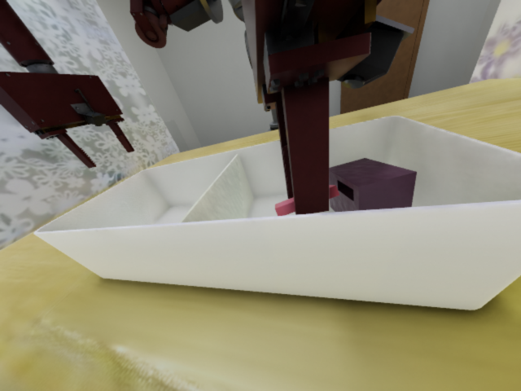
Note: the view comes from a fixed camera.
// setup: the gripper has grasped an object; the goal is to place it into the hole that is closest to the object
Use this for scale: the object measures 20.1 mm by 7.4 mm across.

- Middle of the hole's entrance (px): (344, 189)
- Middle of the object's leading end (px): (332, 189)
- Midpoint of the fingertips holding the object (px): (305, 202)
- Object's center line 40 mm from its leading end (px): (282, 208)
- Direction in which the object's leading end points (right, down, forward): [0.92, -0.37, -0.12]
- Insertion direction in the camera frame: [0.96, -0.26, -0.07]
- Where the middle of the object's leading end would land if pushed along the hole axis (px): (344, 186)

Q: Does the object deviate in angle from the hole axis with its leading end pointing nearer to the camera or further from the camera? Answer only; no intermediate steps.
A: Nearer

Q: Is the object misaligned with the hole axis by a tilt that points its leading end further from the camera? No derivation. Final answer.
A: No

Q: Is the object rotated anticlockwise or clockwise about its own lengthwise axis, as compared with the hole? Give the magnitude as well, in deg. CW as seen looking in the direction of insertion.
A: Anticlockwise, 19.7 degrees

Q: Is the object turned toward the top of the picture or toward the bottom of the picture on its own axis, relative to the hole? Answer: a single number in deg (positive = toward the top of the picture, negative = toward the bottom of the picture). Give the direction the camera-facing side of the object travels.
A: 19.7

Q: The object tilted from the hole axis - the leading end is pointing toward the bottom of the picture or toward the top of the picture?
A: Up

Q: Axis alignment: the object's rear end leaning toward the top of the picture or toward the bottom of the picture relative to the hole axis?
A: Down

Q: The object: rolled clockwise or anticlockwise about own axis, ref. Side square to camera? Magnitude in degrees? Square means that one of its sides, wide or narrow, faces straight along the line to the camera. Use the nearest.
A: Clockwise, 10.6 degrees

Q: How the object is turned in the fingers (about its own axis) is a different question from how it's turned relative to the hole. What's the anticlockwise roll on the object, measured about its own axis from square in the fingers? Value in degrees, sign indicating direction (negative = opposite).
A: 15.6

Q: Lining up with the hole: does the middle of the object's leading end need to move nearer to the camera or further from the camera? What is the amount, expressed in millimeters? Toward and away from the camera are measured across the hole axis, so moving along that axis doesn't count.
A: Further, 1.1 mm
